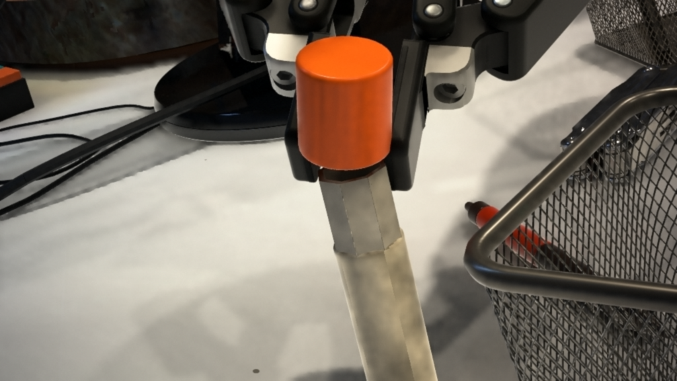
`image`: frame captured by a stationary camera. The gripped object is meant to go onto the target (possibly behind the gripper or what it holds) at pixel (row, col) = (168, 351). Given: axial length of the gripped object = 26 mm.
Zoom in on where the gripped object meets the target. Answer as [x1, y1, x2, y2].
[210, 20, 430, 240]
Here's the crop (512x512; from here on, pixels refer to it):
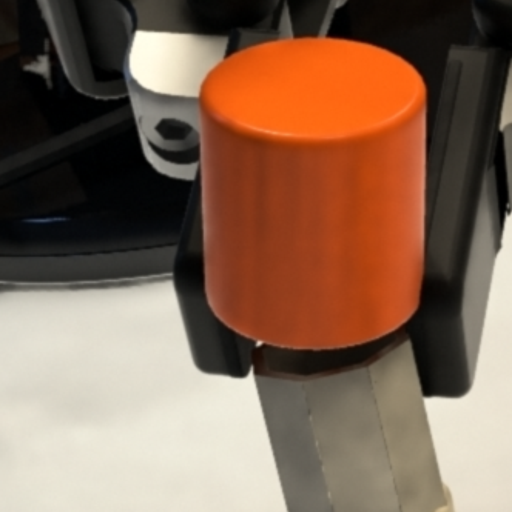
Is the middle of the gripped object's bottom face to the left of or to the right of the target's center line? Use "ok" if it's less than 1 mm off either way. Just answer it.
ok
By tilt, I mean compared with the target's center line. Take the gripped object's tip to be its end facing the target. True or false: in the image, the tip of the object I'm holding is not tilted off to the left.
False
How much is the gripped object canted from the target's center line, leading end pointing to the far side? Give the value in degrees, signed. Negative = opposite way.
11
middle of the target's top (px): (328, 344)
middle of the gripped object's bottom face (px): (314, 294)
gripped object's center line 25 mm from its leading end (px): (312, 96)
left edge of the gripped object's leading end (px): (206, 302)
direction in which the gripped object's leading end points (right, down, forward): [0.01, 0.83, 0.55]
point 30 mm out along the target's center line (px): (270, 96)
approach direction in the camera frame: [0.21, 0.90, 0.39]
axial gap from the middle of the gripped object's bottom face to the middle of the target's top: 0.0061 m
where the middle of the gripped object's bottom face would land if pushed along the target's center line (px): (326, 344)
